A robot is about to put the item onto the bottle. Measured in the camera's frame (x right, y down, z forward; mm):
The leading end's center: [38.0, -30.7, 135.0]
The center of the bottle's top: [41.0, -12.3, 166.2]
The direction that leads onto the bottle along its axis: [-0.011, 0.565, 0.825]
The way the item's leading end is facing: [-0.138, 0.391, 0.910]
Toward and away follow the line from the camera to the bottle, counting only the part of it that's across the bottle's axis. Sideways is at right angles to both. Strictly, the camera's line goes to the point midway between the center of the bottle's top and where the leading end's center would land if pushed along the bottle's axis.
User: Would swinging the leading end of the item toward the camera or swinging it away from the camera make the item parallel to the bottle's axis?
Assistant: toward
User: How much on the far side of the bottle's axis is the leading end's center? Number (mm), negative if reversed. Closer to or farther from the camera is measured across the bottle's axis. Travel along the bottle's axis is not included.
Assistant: -3.5
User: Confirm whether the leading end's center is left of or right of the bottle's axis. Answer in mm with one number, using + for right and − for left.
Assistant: -2.3
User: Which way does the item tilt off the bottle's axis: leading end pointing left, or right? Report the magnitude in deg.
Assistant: left, 11°
